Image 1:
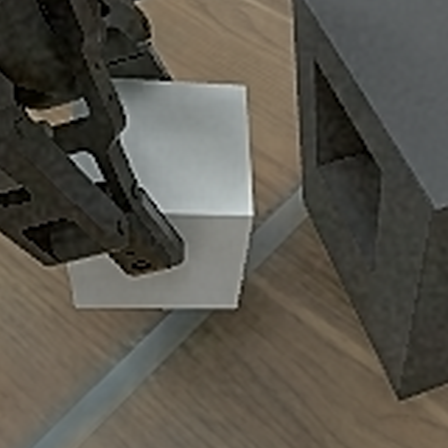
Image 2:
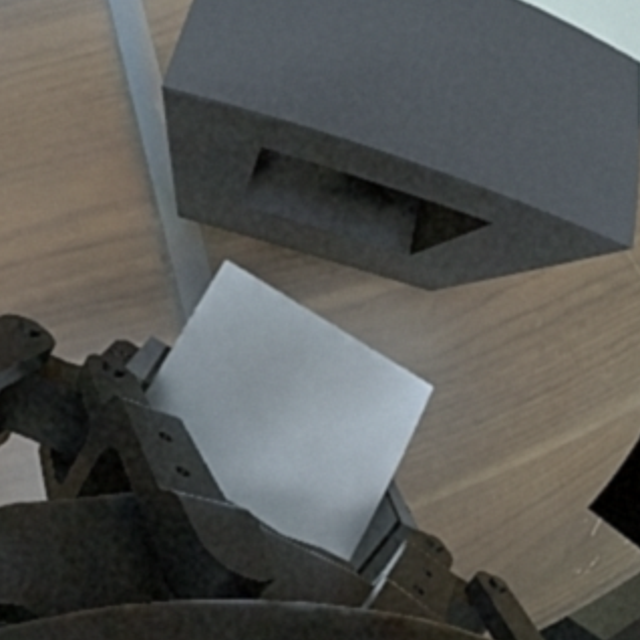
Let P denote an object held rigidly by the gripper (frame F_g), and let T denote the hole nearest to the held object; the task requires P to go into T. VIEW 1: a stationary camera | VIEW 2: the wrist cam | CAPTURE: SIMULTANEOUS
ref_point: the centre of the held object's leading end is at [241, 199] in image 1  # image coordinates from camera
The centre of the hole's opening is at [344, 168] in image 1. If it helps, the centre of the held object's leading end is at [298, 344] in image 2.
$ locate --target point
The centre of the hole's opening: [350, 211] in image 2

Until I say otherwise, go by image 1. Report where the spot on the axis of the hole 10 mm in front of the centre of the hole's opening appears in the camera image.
[321, 175]
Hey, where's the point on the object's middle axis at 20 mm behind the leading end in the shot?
[192, 198]
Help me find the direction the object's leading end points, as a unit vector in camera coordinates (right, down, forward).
[0.99, 0.03, 0.17]
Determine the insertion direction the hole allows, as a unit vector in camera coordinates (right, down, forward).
[0.94, -0.30, 0.17]
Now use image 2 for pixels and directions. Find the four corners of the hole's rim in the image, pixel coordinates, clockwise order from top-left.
[261, 146], [493, 223], [409, 255], [240, 204]
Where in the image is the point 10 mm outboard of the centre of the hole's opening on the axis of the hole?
[343, 241]
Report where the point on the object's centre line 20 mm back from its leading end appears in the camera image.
[268, 400]
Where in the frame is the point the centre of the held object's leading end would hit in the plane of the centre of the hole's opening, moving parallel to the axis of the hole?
[333, 210]
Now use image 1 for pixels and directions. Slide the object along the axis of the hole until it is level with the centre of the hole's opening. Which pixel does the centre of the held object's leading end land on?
[340, 169]
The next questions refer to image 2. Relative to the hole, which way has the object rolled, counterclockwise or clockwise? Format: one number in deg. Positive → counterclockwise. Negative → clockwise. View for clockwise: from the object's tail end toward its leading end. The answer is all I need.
-3
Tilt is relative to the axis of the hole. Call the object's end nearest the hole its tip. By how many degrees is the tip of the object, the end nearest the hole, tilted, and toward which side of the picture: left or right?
12° to the right
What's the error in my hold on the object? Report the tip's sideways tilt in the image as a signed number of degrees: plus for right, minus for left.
12°
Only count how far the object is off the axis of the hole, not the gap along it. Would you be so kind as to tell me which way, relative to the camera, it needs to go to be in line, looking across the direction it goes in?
Toward the camera
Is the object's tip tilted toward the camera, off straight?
No.
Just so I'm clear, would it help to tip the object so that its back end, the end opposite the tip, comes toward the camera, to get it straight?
No
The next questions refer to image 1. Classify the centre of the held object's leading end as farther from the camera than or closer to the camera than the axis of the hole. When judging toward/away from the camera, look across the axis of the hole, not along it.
Farther
